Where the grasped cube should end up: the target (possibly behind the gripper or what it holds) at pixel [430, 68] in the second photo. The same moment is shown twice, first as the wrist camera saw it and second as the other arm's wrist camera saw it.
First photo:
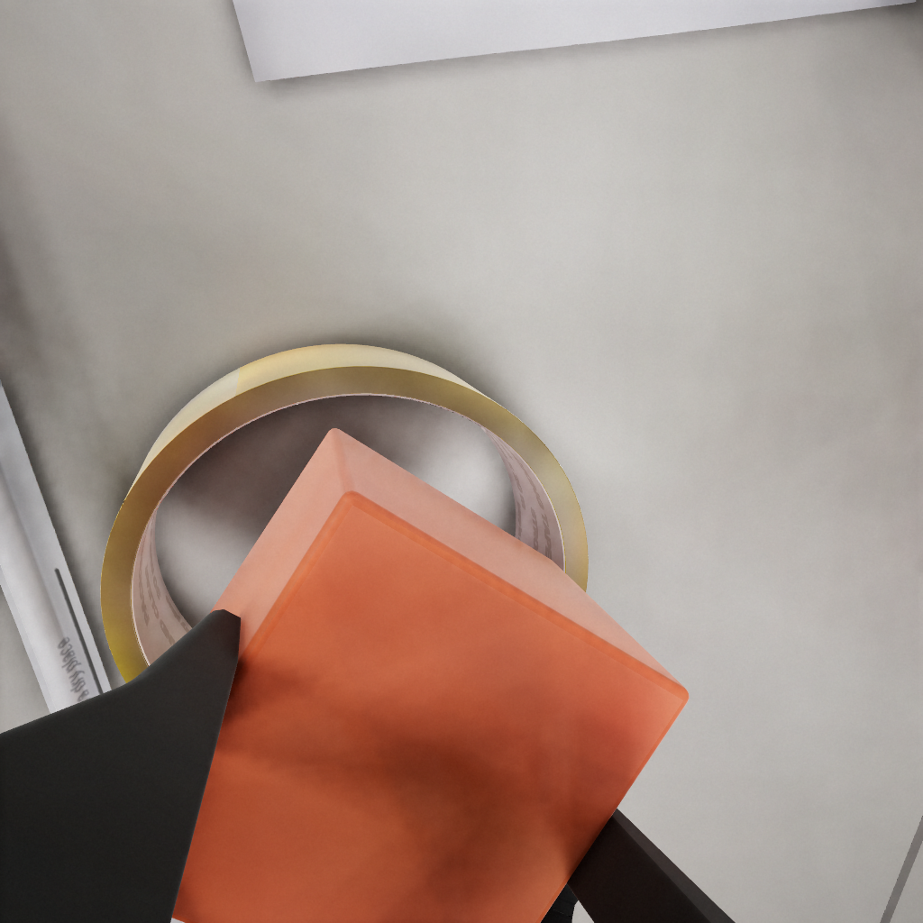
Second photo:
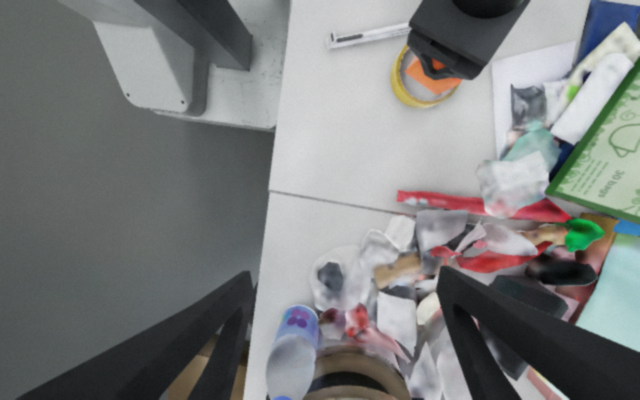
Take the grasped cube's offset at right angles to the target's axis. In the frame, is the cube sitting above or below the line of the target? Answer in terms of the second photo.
Below
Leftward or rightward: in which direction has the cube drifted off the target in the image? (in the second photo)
Leftward
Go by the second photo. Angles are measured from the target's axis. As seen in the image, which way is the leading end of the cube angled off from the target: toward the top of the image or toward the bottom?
bottom
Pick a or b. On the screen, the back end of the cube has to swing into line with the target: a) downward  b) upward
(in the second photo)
a
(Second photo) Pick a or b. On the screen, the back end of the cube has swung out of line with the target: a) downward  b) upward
b
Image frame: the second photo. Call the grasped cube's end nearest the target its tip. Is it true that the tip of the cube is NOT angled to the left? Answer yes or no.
no
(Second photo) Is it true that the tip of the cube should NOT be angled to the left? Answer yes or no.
yes
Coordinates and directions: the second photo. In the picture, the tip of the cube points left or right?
left
